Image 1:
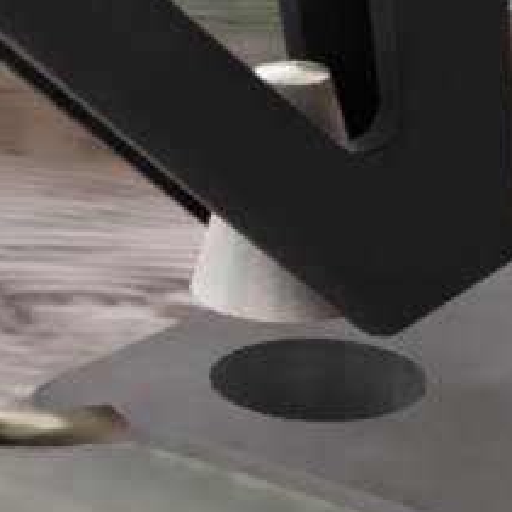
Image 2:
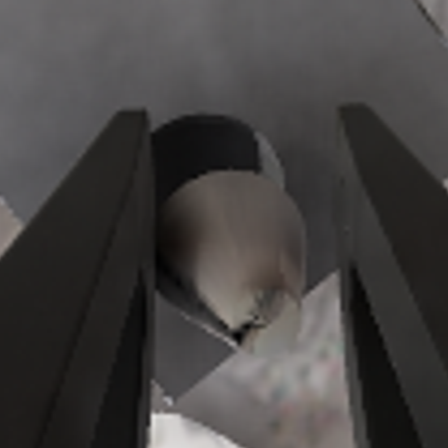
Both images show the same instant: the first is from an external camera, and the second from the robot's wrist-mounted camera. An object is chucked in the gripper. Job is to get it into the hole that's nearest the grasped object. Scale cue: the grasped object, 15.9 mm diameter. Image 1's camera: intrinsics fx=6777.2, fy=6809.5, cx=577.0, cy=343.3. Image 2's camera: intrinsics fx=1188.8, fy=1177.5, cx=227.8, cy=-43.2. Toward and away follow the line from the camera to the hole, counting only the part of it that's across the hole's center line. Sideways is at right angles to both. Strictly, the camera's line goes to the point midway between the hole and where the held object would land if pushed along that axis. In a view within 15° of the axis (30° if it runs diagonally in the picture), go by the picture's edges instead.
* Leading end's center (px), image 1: (290, 289)
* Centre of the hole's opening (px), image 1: (318, 379)
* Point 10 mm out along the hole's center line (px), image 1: (323, 263)
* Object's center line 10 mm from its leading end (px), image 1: (290, 172)
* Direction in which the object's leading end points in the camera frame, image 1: [-0.02, 0.93, 0.38]
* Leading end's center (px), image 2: (227, 247)
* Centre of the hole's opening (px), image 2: (202, 195)
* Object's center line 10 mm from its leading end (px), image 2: (248, 286)
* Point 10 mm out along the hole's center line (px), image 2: (220, 224)
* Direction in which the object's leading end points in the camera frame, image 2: [-0.19, -0.11, 0.97]
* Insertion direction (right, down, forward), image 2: [-0.19, -0.08, 0.98]
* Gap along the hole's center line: 8 mm
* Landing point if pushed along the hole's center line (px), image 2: (211, 222)
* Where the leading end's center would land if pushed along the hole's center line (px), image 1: (286, 386)

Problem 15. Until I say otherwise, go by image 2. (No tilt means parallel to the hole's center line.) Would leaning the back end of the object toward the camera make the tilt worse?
No

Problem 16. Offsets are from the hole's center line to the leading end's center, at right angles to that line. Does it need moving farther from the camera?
No.

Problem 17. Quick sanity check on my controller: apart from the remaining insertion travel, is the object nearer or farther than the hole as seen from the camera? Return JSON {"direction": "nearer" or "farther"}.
{"direction": "farther"}

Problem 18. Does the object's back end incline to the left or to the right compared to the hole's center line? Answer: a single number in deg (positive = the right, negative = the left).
-1
